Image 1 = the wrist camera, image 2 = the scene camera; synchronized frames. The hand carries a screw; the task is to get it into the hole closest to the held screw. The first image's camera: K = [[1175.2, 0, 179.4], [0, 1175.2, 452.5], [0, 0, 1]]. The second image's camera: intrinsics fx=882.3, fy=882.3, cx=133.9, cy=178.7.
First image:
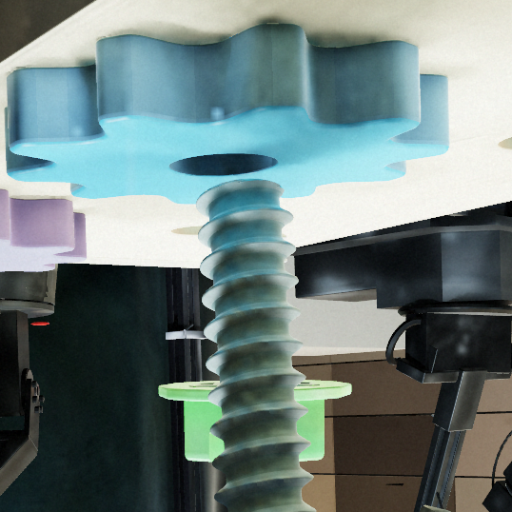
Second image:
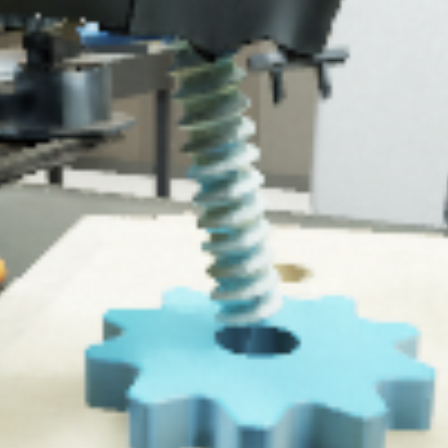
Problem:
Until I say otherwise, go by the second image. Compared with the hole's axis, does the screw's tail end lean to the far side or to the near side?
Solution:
Near side
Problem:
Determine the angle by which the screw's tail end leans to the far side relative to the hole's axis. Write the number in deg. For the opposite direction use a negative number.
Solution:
-4
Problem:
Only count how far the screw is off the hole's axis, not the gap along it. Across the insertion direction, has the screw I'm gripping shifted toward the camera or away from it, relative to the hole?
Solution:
It has shifted away from the camera.
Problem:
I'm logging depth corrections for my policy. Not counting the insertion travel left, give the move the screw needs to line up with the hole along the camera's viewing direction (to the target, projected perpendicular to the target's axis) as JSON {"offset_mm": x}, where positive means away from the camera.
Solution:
{"offset_mm": -1}
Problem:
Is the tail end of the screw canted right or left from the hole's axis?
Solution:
Left
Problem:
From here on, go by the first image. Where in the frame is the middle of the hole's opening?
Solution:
(223, 165)
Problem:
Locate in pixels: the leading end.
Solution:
(239, 191)
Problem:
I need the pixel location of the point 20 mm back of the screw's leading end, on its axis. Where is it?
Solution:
(250, 350)
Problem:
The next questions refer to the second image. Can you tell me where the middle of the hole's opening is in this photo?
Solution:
(257, 339)
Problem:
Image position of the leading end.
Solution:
(250, 315)
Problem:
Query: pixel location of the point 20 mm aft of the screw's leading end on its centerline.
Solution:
(228, 196)
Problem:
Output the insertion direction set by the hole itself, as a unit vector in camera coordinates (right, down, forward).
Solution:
[0.00, 0.98, 0.22]
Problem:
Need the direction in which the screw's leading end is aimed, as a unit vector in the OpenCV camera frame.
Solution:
[0.19, 0.95, 0.26]
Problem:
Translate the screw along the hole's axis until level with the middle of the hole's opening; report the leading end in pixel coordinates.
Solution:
(249, 335)
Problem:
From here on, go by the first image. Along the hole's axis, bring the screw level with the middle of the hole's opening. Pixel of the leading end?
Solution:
(238, 164)
